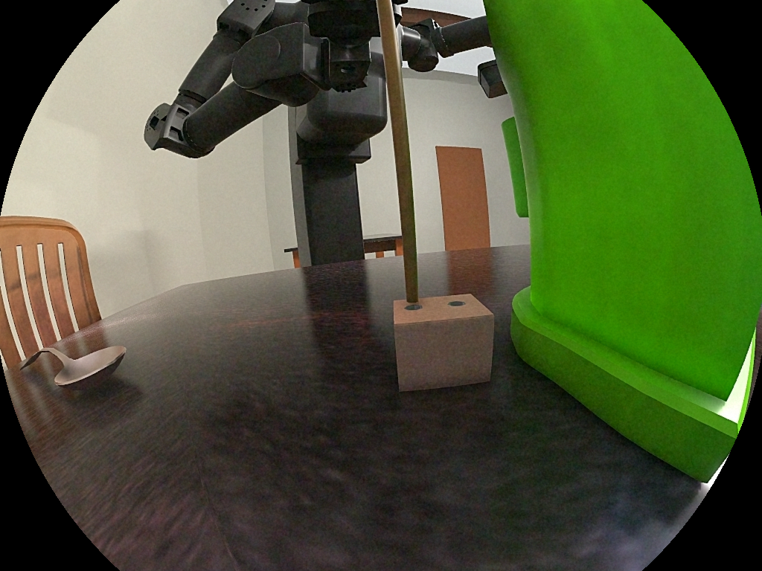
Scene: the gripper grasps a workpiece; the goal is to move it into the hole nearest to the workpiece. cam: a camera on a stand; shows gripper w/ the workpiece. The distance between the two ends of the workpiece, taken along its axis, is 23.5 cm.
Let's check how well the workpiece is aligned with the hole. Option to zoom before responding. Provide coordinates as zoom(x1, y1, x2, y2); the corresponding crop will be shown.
zoom(360, 220, 460, 320)
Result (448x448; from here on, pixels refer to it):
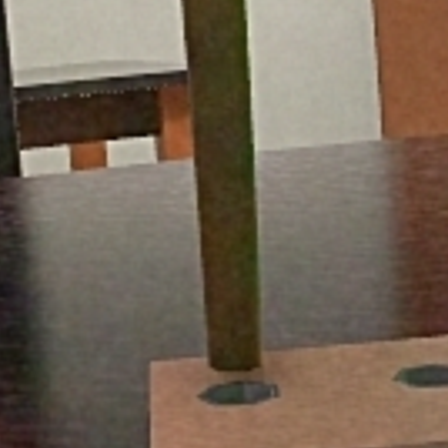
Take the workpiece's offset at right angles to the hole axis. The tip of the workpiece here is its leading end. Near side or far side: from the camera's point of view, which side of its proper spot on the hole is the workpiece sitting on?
Far side
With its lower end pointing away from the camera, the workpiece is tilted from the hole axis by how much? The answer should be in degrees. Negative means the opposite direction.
0
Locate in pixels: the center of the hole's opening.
[239, 393]
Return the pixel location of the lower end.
[236, 364]
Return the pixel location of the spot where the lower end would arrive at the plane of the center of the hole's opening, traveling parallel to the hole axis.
[237, 375]
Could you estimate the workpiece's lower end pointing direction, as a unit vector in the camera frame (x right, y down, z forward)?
[0.08, 0.97, 0.21]
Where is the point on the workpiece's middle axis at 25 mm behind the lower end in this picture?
[218, 56]
